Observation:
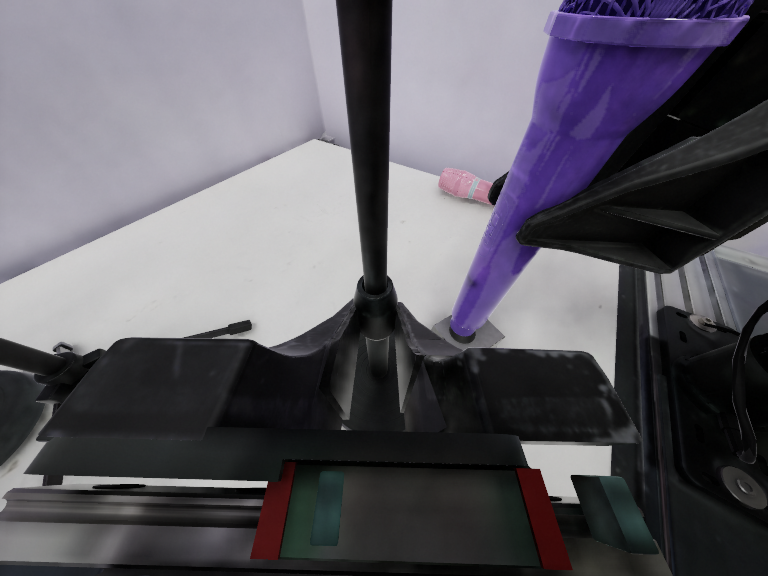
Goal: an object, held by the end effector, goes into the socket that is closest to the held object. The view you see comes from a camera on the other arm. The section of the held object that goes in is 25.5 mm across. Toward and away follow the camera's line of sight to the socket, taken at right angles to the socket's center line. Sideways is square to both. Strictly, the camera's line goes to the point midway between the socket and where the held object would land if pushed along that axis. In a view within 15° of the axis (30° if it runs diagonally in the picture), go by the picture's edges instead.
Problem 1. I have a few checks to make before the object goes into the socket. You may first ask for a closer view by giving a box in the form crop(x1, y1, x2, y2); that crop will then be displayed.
crop(420, 260, 520, 360)
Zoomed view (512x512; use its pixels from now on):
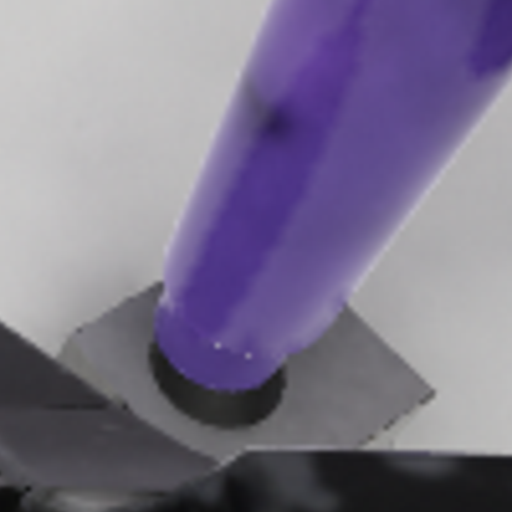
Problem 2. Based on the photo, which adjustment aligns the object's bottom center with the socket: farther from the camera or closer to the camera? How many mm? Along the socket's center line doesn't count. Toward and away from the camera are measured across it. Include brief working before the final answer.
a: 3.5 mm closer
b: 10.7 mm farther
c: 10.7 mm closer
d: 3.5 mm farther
Bottom at (216, 335), socket at (216, 365)
Gap along the axis ≈ 4.3 mm
Pushed straight in, it lands at (210, 345)
Its miss has a component of 14.5 px farther from the camera
Scale that way ≈ 4.16 px/mm
Offset = 14.5 / 4.16 = 3.5 mm
Answer: a
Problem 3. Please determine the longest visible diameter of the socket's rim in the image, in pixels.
143 px
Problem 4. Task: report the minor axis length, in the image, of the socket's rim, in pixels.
112 px
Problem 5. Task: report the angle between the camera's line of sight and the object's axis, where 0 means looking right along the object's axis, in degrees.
33 degrees
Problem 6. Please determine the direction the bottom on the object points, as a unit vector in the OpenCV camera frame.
[0.00, 0.61, 0.80]
